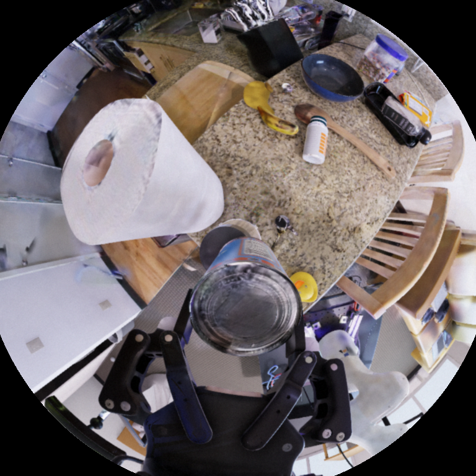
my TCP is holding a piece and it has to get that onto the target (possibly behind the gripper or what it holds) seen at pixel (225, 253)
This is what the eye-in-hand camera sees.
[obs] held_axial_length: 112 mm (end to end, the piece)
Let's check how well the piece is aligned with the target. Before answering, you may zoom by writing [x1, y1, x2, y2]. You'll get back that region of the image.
[190, 180, 370, 360]
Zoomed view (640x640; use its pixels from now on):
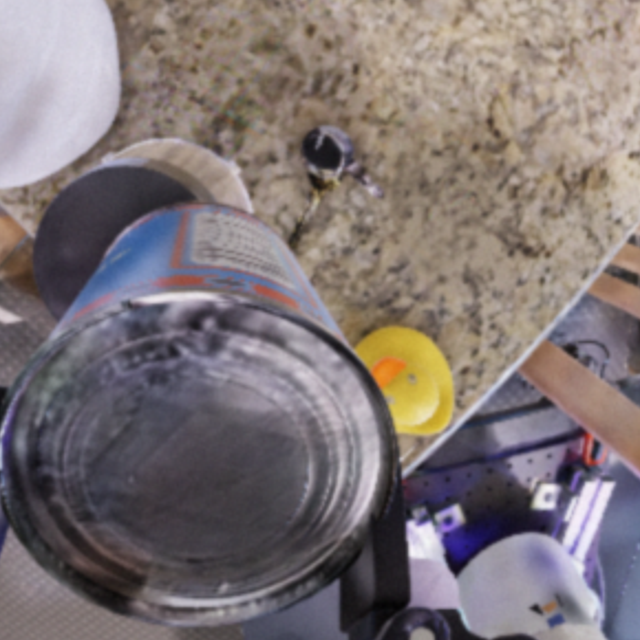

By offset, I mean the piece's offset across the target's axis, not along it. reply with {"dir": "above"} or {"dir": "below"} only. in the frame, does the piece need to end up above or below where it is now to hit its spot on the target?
{"dir": "above"}

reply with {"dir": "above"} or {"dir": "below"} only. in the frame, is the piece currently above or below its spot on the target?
{"dir": "below"}

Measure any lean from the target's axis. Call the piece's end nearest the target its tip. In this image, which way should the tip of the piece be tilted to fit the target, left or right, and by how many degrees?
Right, 3 degrees

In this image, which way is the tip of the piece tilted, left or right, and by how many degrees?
Left, 3 degrees

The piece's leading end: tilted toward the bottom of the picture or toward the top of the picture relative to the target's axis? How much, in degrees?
up, 4°

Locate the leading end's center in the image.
[200, 308]

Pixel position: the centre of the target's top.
[124, 263]

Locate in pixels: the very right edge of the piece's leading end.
[307, 307]

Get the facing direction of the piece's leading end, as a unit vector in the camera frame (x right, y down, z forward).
[0.05, -0.14, 0.99]

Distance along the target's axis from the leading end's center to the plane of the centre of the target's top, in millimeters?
Unclear when looking along the axis: roughly 4 to 28 mm. A side view would settle it.

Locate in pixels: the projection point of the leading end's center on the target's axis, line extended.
[117, 269]

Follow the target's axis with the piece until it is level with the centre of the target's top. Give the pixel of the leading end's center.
[202, 299]

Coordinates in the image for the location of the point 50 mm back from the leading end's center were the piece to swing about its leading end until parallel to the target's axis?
[188, 350]
